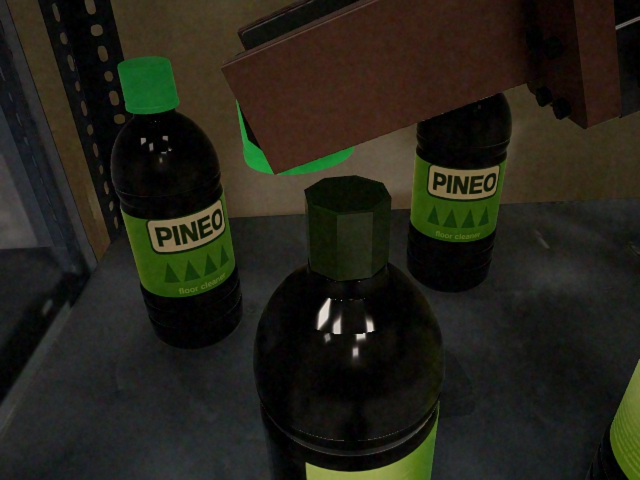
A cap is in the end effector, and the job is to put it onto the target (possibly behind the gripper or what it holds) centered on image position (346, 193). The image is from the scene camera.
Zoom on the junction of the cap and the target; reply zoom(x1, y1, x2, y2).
zoom(140, 20, 450, 330)
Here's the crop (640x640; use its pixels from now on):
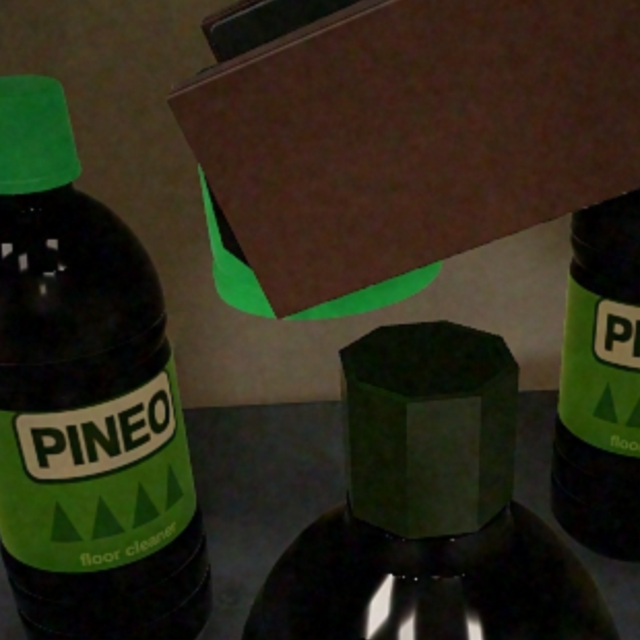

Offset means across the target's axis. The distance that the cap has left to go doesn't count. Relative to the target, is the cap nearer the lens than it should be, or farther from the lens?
Farther

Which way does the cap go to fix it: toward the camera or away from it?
Toward the camera, 4.4 mm.

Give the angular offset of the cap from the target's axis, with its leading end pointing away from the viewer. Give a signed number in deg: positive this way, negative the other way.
1

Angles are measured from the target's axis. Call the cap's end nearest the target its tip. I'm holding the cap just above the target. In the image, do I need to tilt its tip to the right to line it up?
No

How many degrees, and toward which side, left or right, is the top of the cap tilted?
3 degrees, left

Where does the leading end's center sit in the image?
(329, 270)

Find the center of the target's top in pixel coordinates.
(426, 358)

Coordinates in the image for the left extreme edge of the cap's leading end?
(216, 281)

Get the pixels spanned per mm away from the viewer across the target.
3.4

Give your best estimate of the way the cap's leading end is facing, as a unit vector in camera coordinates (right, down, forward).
[0.10, 0.84, 0.54]

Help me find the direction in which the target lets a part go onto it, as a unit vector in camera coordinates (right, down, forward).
[0.04, 0.85, 0.53]

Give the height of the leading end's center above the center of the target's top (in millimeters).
11.4

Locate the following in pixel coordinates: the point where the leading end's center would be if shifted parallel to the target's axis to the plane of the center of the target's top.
(333, 347)

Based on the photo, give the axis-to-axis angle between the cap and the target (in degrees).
3
